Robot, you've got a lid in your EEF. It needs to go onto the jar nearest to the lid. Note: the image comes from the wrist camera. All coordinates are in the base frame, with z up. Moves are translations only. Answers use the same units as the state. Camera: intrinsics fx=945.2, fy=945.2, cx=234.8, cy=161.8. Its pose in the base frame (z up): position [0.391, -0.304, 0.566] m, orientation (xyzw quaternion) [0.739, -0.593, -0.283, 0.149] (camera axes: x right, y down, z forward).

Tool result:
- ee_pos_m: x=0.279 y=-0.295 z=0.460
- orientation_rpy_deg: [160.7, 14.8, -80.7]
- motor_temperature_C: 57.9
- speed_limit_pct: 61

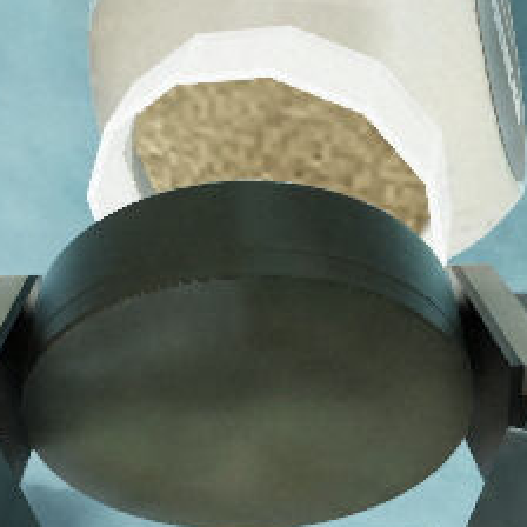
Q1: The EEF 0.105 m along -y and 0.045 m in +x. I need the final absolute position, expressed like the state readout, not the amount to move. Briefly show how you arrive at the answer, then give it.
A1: Now at x=0.279 y=-0.295 z=0.460
Move by x=0.045 y=-0.105 z=0.000
x: 0.279 + 0.045 = 0.324
y: -0.295 - 0.105 = -0.400
z: 0.460 + 0.000 = 0.460
So: x=0.324 y=-0.400 z=0.460
